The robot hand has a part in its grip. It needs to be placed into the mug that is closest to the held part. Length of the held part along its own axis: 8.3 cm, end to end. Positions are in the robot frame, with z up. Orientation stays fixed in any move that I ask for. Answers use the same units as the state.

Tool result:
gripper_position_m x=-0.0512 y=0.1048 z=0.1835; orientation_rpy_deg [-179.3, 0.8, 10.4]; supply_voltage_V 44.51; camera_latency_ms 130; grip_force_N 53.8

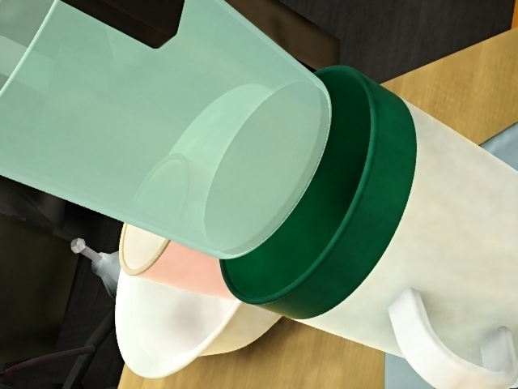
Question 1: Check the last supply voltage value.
44.51 V
